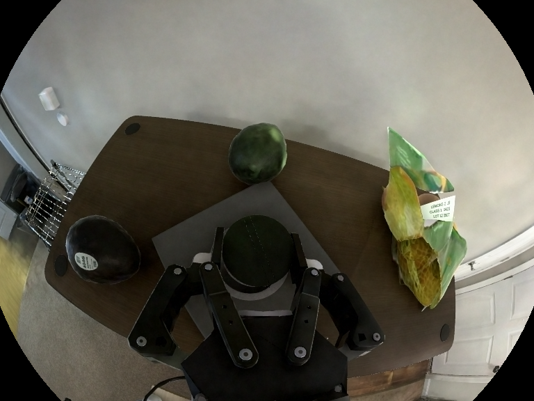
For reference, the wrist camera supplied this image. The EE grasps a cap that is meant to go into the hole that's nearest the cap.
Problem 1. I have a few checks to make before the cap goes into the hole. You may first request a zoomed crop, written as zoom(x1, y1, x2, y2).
zoom(190, 190, 340, 340)
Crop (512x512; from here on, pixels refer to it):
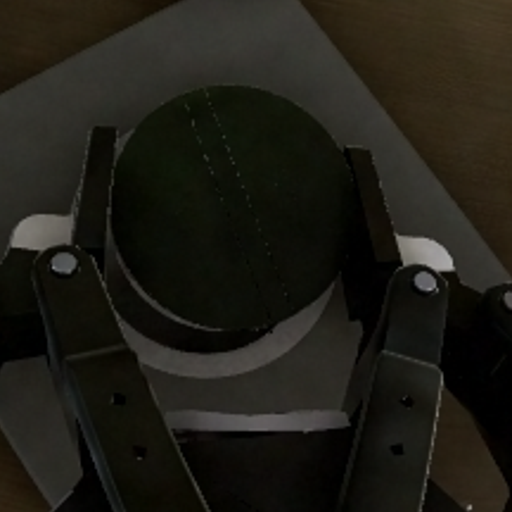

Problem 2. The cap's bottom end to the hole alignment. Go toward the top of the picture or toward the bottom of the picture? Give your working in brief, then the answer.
Lower end at (222,219), hole at (204,239)
Gap along the axis ≈ 5.5 mm
Pushed straight in, it lands at (220,224)
Its miss has a component of 16.3 px toward the top of the picture
Scale that way ≈ 3.81 px/mm
Offset = 16.3 / 3.81 = 4.3 mm
Final answer: down
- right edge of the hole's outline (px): (317,243)
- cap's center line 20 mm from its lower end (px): (235,204)
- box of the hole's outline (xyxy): [89, 132, 316, 353]
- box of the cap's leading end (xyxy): [111, 113, 330, 330]
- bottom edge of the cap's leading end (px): (220,331)
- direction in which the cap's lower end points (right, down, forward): [-0.19, 0.42, 0.89]
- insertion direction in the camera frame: [-0.14, 0.48, 0.87]
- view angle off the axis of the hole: 12 degrees
